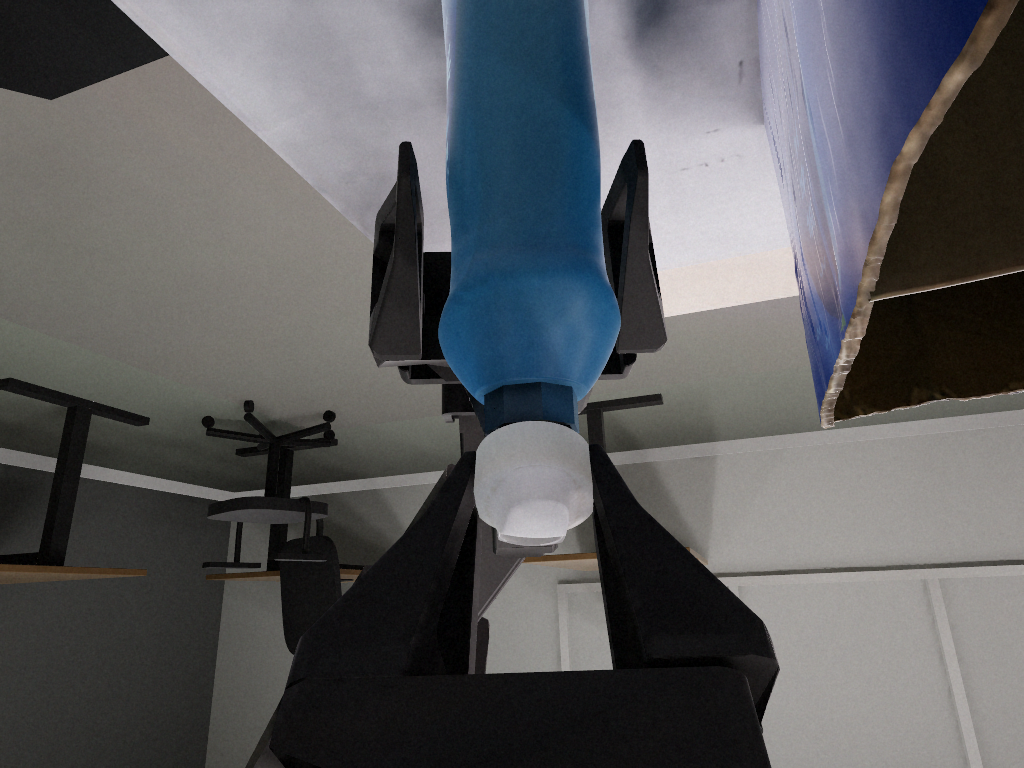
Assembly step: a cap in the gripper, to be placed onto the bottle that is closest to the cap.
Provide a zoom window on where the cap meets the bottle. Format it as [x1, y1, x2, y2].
[410, 390, 610, 590]
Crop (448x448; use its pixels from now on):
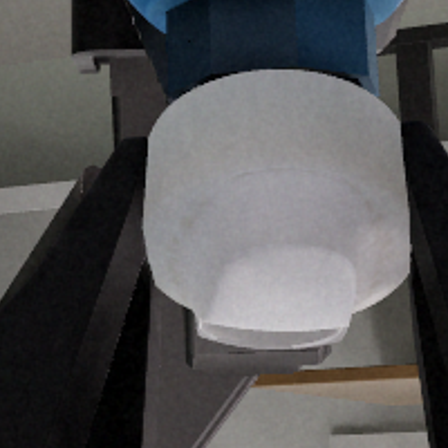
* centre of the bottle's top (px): (274, 95)
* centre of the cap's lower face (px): (276, 155)
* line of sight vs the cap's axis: 52.1 degrees
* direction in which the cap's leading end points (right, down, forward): [0.01, -0.71, 0.70]
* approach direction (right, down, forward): [-0.03, -0.95, 0.32]
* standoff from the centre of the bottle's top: 0.76 cm
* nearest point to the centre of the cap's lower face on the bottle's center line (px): (277, 155)
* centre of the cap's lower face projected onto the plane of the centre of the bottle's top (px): (274, 94)
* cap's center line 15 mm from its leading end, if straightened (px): (282, 279)

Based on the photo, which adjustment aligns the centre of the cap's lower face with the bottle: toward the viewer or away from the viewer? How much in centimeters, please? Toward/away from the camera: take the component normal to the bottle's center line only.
0.04 cm away

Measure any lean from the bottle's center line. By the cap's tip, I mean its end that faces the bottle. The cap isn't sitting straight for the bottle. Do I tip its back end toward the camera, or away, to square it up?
Away

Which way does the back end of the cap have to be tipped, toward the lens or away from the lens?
Away from the lens

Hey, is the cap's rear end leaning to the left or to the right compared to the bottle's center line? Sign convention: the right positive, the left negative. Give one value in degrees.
-1.0
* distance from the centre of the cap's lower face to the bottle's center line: 0.04 cm
